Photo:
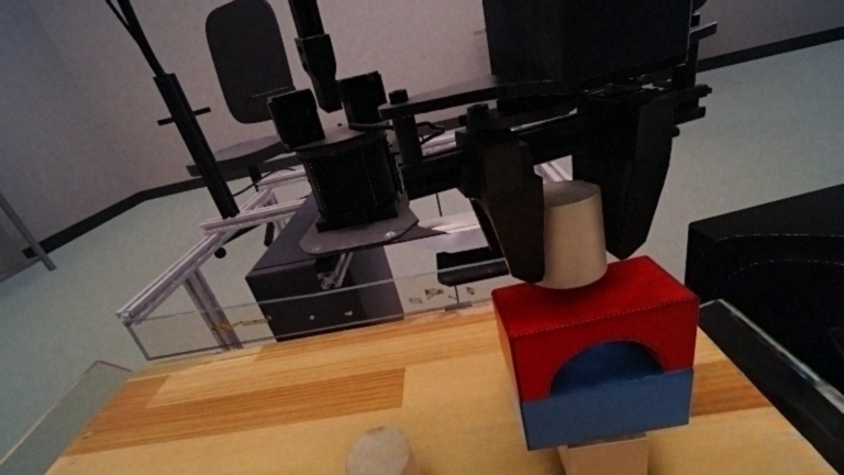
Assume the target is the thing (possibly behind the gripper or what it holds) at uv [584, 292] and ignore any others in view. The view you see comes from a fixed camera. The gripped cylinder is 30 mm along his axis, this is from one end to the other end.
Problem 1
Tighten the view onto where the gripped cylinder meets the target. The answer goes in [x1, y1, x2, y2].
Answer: [360, 55, 780, 475]
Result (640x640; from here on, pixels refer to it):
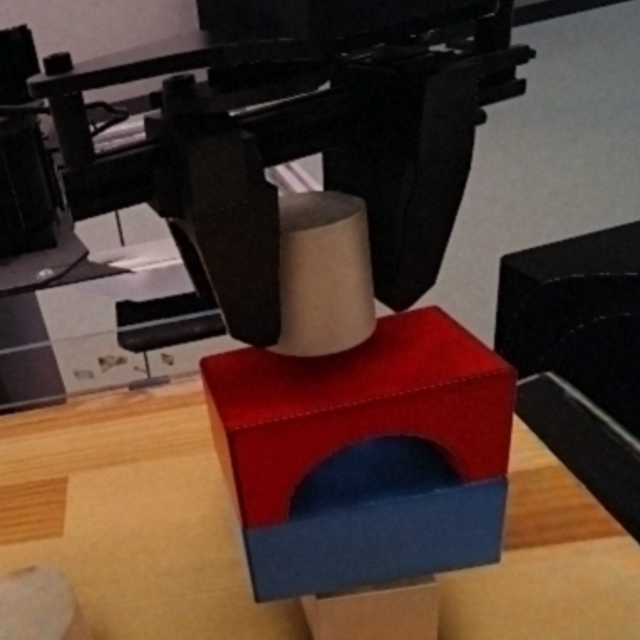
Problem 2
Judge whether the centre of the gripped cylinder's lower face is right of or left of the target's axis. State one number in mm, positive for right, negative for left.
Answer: -6
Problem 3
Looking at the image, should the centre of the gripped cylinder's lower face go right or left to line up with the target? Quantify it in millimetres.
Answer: right, 6 mm
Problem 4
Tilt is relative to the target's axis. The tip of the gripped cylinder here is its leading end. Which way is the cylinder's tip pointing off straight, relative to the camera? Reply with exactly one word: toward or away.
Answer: toward
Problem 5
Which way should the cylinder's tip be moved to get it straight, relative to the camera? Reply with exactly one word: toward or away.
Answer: away
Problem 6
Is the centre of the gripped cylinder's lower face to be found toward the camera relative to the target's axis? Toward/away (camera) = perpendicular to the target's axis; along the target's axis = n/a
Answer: no
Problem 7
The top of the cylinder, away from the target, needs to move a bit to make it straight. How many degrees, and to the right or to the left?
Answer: 2° to the right
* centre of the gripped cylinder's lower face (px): (311, 326)
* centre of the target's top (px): (341, 361)
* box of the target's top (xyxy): [197, 301, 521, 433]
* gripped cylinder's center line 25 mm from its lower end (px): (298, 228)
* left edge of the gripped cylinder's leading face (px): (251, 331)
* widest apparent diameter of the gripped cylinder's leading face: 126 px
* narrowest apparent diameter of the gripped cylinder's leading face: 56 px
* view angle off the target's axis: 54°
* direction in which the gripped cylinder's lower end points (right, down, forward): [0.24, 0.91, 0.34]
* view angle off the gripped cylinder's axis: 62°
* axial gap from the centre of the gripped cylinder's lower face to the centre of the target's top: 4 mm
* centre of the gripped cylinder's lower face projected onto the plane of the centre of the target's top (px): (312, 341)
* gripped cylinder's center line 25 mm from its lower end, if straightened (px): (303, 231)
